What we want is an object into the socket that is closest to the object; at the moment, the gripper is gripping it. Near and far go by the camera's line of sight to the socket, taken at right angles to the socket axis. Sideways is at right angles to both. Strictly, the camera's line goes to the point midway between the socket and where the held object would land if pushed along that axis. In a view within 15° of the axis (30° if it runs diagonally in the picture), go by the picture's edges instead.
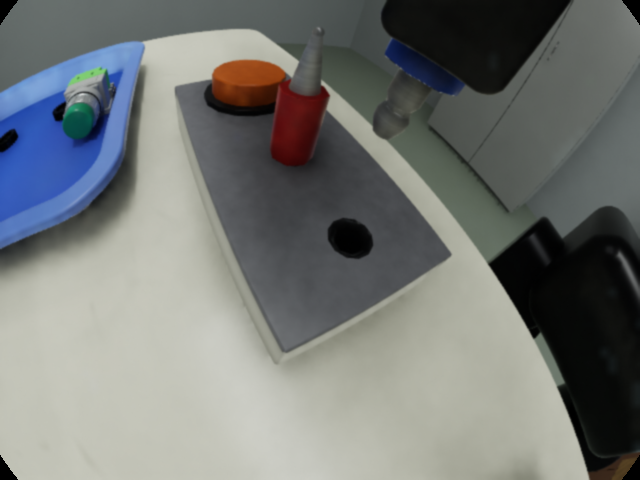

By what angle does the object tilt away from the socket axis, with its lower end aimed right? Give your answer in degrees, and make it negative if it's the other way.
-6

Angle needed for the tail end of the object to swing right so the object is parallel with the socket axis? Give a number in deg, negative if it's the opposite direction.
-6

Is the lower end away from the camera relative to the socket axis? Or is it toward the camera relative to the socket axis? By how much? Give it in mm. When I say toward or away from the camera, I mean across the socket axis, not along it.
away, 4 mm

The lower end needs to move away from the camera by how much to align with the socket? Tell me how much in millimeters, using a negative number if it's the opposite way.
-4
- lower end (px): (381,133)
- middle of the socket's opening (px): (350,237)
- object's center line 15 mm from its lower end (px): (413,82)
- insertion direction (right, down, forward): [-0.23, 0.54, 0.81]
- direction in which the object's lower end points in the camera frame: [-0.31, 0.48, 0.82]
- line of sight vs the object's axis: 61 degrees
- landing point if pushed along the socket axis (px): (339,221)
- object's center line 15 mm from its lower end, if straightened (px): (407,78)
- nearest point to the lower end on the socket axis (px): (399,151)
